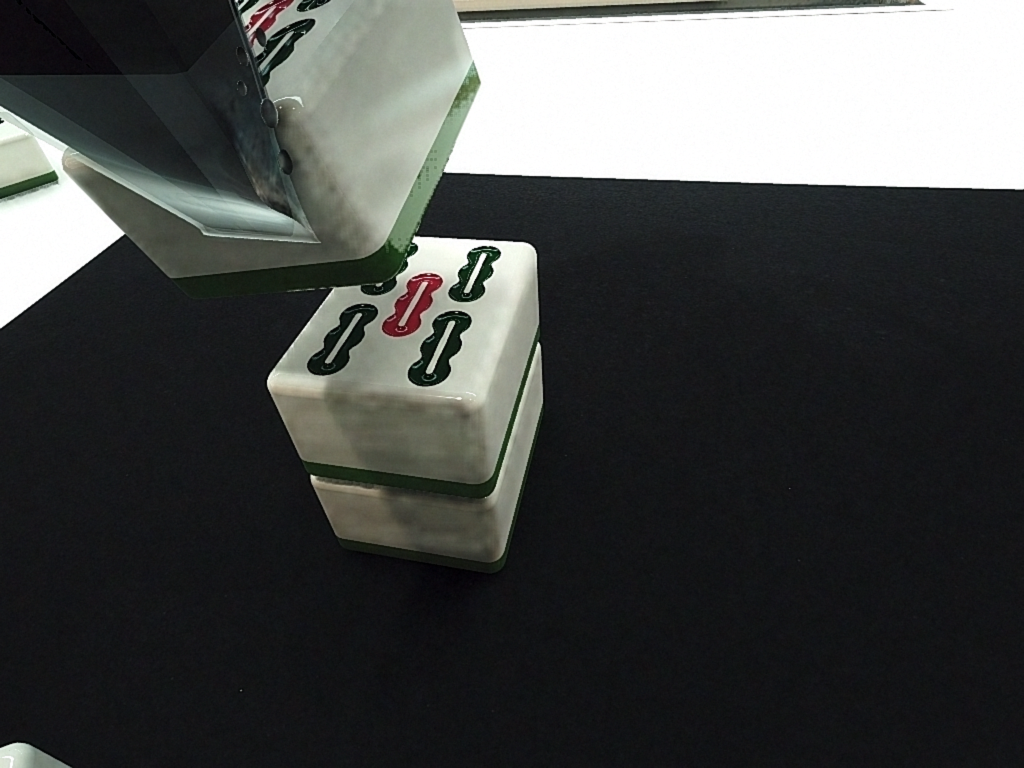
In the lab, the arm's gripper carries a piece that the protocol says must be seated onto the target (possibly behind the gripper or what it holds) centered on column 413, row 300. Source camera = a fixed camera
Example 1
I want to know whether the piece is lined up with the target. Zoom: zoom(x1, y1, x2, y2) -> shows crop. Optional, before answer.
zoom(110, 0, 660, 550)
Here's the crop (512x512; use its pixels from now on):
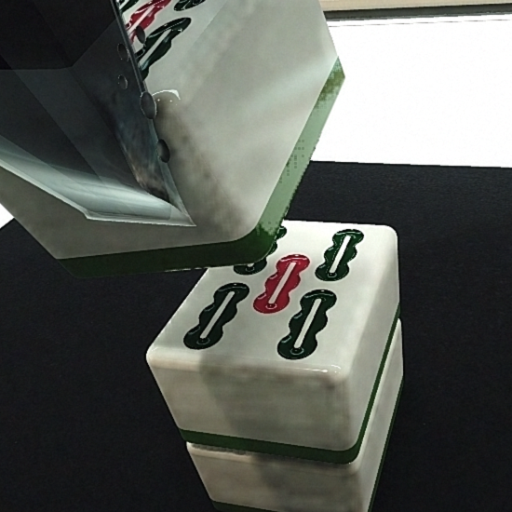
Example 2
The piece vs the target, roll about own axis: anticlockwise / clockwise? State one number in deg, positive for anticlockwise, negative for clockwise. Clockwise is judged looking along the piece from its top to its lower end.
-1
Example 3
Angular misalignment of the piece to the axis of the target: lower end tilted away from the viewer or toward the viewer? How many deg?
away, 4 degrees
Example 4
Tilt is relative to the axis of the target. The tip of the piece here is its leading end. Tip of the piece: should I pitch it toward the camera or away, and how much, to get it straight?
Toward, 4°
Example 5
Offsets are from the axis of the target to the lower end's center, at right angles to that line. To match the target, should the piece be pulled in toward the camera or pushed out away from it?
Pulled in
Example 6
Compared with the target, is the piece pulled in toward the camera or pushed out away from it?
Pushed out
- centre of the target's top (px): (282, 280)
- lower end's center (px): (220, 172)
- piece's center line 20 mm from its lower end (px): (141, 42)
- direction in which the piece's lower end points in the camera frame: [0.30, 0.59, 0.75]
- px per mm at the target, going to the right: 5.7
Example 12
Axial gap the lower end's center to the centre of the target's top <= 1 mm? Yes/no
no
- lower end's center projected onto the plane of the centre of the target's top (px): (247, 278)
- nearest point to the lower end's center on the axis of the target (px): (260, 173)
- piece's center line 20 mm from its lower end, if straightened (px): (182, 26)
